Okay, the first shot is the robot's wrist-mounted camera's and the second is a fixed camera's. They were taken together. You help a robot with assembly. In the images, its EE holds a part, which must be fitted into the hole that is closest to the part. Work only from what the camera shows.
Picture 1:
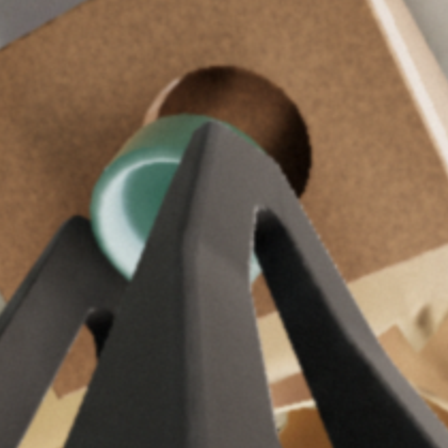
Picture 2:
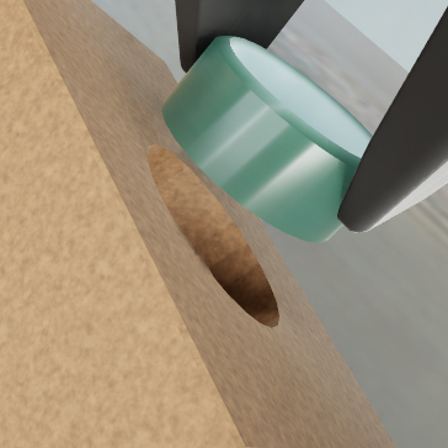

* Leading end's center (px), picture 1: [198, 193]
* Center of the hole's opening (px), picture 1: [223, 154]
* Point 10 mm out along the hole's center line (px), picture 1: [209, 167]
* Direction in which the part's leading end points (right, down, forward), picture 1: [0.24, -0.48, 0.84]
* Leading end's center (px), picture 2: [245, 166]
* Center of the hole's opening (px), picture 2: [214, 231]
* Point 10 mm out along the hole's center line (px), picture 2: [276, 191]
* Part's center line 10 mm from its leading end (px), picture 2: [297, 110]
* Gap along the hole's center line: 8.9 mm
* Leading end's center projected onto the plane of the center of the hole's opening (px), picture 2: [191, 202]
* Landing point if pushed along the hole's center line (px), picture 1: [211, 180]
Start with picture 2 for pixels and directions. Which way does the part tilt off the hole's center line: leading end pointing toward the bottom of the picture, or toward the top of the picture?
Down
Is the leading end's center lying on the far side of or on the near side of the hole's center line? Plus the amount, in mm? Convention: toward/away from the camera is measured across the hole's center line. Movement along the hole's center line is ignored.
1.2 mm to the near side
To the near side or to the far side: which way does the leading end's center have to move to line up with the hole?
Far side
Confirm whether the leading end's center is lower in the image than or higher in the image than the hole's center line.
Higher
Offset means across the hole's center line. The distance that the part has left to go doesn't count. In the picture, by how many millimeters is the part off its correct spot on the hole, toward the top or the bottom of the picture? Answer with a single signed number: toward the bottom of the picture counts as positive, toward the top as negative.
-5.0 mm
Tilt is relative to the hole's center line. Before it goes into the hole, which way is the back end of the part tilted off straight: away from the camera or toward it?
The back end is tilted 8° toward the camera.
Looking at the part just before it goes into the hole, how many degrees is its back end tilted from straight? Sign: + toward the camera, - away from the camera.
+8°
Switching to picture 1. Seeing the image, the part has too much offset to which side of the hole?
The left
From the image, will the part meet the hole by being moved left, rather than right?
No
